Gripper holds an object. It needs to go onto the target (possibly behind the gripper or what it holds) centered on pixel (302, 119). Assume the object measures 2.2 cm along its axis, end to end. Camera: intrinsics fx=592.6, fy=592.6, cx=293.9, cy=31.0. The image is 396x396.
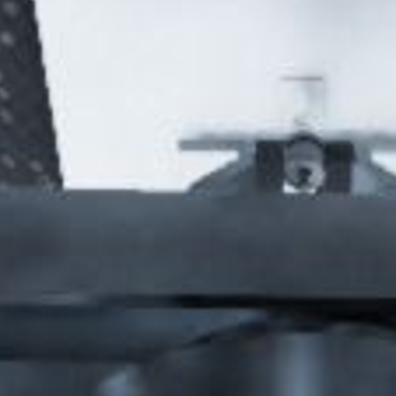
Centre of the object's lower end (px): (304, 147)
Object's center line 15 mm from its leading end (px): (304, 176)
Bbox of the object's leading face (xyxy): [282, 129, 325, 165]
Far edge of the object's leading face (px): (304, 165)
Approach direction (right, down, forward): [0.00, -0.37, 0.93]
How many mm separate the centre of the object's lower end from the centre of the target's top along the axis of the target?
Can't tell exactly at this size: roughly 7 to 31 mm. A closer look would settle it.
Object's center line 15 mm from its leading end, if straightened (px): (304, 173)
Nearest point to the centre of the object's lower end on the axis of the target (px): (303, 147)
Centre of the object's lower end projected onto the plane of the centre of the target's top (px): (303, 119)
